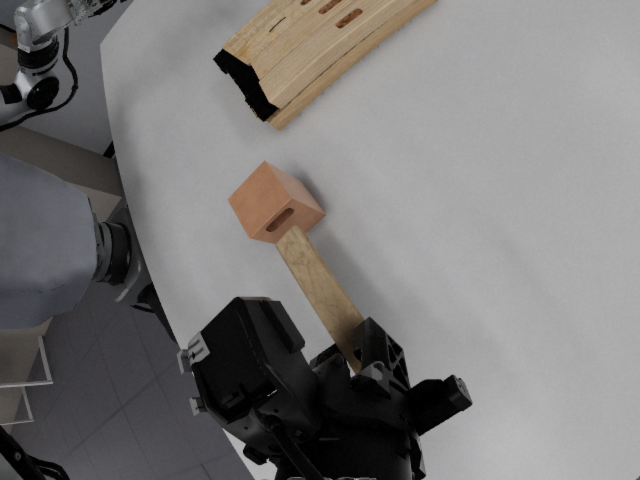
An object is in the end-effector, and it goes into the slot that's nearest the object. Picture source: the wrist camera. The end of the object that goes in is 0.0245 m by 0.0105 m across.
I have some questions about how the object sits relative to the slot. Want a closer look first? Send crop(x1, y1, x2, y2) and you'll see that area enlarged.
crop(220, 180, 370, 330)
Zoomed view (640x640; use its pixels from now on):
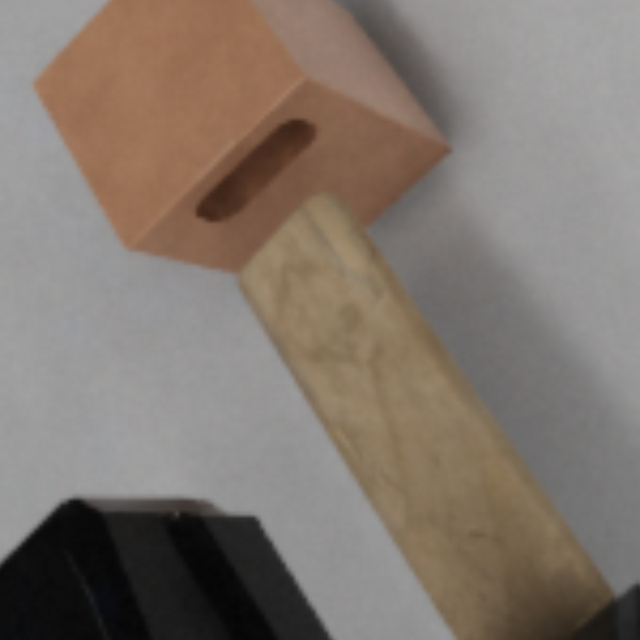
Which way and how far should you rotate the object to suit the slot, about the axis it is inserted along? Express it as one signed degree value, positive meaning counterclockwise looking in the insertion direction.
-6°
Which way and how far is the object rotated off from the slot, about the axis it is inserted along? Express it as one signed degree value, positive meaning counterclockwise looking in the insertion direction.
+6°
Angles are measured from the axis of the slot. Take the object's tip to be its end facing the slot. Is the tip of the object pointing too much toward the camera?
No
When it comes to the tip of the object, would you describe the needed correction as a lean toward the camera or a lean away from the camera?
Toward
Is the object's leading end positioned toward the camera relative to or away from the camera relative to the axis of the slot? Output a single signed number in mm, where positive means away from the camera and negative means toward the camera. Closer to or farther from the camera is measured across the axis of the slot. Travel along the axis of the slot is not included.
5.3
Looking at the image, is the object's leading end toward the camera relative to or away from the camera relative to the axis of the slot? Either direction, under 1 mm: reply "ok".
Away
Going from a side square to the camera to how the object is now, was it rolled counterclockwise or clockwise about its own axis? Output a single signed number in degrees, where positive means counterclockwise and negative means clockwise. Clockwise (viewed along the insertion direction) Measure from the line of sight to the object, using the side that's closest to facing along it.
27
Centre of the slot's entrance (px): [256, 171]
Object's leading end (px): [288, 239]
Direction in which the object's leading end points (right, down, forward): [-0.51, -0.73, 0.45]
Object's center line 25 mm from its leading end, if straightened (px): [363, 352]
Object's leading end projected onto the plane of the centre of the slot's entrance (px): [255, 189]
